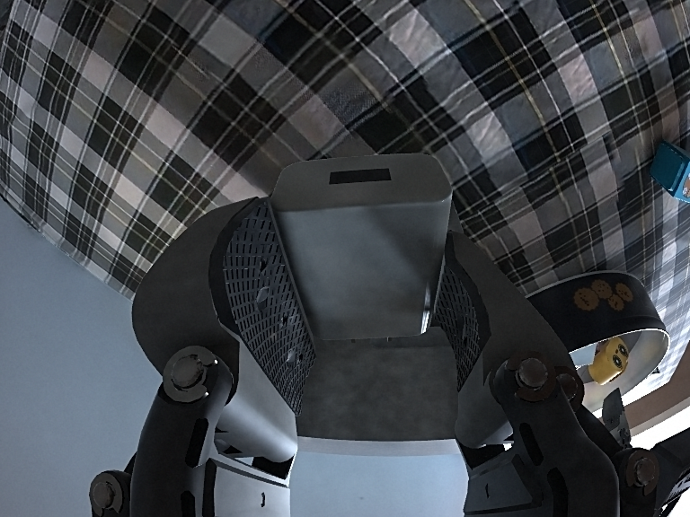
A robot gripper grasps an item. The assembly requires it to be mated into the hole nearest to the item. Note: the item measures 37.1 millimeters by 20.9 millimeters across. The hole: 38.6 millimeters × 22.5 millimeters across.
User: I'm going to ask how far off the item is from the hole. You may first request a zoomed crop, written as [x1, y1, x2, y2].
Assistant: [120, 110, 520, 510]
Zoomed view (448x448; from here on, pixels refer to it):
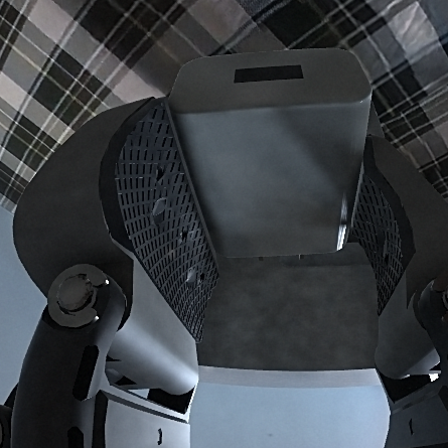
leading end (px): [281, 253]
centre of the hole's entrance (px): [330, 239]
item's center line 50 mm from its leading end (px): [272, 130]
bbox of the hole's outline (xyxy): [275, 213, 387, 266]
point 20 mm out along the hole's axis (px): [333, 201]
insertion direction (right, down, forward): [0.11, 0.74, 0.67]
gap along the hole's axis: 8.2 mm
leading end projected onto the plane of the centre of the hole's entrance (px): [282, 267]
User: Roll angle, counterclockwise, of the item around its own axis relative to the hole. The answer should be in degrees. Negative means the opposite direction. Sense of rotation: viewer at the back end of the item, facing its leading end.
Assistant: 4
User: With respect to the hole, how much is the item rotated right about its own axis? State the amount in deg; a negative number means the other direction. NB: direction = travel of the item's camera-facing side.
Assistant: 4
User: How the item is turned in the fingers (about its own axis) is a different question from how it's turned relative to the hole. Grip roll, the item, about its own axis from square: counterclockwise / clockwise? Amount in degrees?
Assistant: 0°
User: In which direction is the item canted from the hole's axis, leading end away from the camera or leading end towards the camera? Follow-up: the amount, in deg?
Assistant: away, 2°
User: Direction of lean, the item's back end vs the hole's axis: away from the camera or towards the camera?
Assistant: towards
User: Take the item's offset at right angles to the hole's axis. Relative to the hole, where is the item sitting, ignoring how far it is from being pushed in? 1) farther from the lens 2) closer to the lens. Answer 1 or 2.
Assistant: 2
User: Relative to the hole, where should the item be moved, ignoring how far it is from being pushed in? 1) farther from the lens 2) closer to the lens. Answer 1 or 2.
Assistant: 1
